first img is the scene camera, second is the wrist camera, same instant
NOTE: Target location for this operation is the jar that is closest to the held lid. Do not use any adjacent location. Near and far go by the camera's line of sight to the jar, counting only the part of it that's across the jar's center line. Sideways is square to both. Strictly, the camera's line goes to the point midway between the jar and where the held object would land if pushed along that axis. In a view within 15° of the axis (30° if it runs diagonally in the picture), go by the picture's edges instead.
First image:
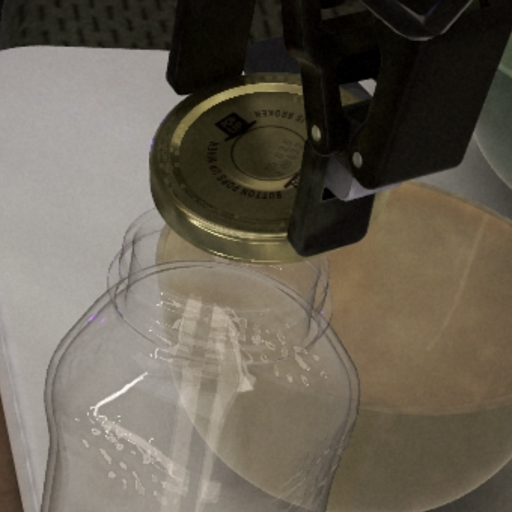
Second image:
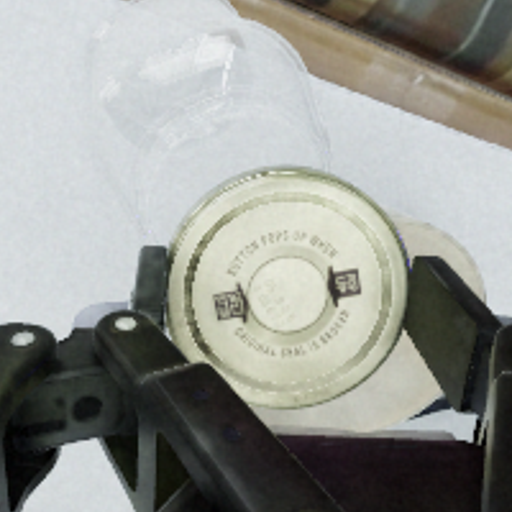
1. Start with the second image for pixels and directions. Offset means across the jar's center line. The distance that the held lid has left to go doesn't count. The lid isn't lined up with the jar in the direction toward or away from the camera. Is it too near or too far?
Too far

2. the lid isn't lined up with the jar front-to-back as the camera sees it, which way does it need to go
forward, toward the camera

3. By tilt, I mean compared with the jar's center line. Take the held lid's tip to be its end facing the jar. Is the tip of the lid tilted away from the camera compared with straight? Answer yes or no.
yes

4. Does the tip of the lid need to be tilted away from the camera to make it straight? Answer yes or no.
no

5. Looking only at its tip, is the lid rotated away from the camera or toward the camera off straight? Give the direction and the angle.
Away from the camera, 17°
